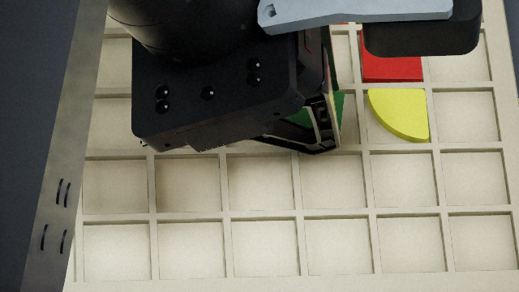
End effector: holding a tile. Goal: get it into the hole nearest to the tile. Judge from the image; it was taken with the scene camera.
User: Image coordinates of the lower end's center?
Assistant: x=311, y=120
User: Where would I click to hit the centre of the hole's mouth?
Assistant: x=326, y=117
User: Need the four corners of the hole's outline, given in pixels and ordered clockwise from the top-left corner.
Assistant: x=292, y=90, x=355, y=89, x=360, y=144, x=297, y=145
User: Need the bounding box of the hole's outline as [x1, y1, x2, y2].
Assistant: [292, 89, 360, 145]
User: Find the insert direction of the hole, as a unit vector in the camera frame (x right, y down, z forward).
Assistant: [-0.07, 0.49, 0.87]
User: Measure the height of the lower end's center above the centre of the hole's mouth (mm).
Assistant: 5.3 mm
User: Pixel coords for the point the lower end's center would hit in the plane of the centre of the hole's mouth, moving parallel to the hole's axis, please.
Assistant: x=309, y=126
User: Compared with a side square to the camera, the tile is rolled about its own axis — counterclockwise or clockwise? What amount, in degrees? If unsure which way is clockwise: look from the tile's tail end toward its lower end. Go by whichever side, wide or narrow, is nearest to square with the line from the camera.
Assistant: 0°
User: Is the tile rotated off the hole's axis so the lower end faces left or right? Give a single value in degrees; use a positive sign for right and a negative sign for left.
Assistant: 2
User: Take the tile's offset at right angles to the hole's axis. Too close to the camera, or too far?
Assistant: Too close.
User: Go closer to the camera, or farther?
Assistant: Farther.
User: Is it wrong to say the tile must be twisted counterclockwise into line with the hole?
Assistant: No
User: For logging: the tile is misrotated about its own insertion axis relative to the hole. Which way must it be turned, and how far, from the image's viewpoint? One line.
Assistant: counterclockwise 11 degrees
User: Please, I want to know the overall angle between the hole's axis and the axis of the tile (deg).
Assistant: 2°
